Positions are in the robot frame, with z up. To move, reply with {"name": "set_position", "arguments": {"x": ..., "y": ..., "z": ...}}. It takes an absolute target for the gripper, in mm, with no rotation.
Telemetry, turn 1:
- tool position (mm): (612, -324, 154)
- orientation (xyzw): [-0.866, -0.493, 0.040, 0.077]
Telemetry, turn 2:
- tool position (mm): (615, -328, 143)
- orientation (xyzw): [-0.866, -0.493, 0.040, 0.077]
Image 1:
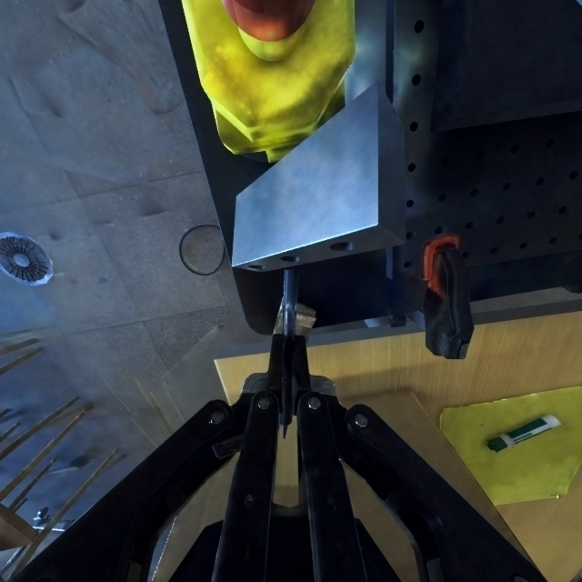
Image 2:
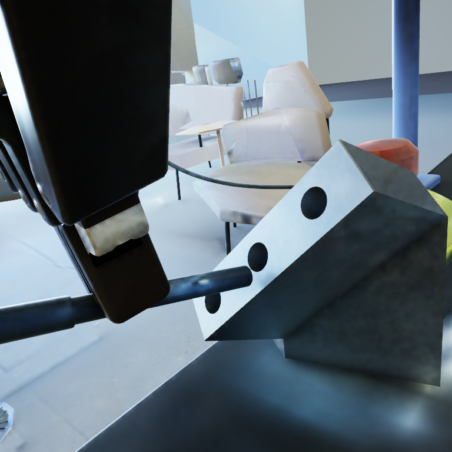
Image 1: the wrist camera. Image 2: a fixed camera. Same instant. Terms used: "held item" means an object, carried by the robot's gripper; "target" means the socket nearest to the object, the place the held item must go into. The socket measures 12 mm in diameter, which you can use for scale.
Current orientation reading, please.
[-0.866, -0.493, 0.040, 0.077]
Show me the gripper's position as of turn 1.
(612, -324, 154)
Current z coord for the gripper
143 mm
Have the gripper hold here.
{"name": "set_position", "arguments": {"x": 615, "y": -328, "z": 143}}
